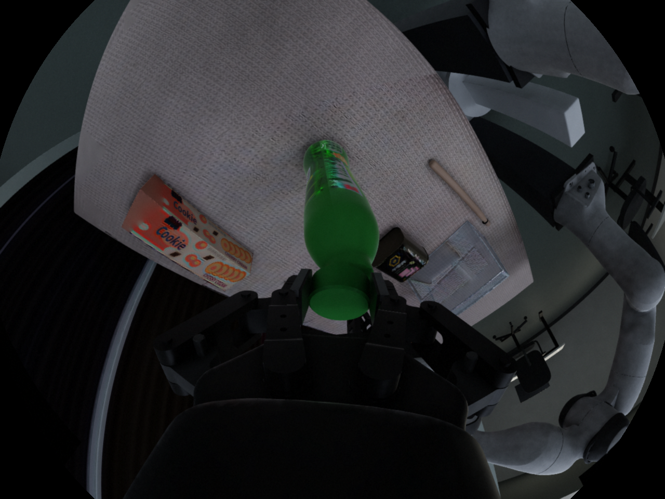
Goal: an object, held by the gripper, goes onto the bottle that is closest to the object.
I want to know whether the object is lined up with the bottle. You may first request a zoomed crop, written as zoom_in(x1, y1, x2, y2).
zoom_in(280, 230, 400, 350)
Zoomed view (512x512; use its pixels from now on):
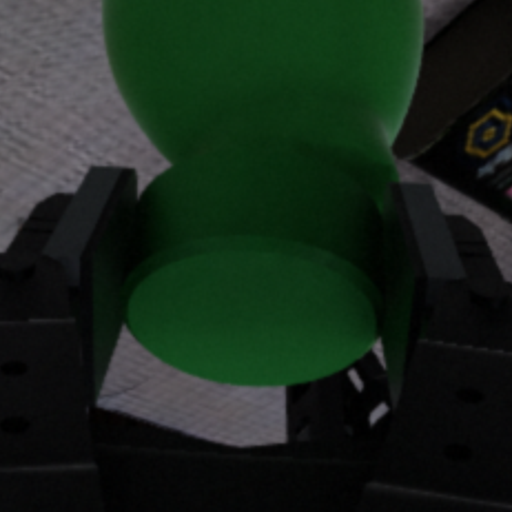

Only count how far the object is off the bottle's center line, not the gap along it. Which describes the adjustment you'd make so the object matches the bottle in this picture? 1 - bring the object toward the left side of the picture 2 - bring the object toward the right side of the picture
2

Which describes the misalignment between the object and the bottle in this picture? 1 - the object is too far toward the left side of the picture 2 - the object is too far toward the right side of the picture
1

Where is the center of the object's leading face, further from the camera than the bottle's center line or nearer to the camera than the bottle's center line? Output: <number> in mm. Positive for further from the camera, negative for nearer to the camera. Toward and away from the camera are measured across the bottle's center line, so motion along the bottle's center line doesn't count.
-5.2
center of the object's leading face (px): [257, 233]
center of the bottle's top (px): [305, 218]
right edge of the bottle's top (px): [402, 199]
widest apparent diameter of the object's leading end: 250 px
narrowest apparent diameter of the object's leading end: 155 px
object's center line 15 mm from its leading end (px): [252, 311]
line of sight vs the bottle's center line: 50.6°
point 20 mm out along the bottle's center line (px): [325, 315]
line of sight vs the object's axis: 51.9°
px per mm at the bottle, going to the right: 6.0
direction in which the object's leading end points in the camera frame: [0.08, -0.69, 0.72]
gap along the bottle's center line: 5.6 mm
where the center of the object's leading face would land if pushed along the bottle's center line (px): [253, 207]
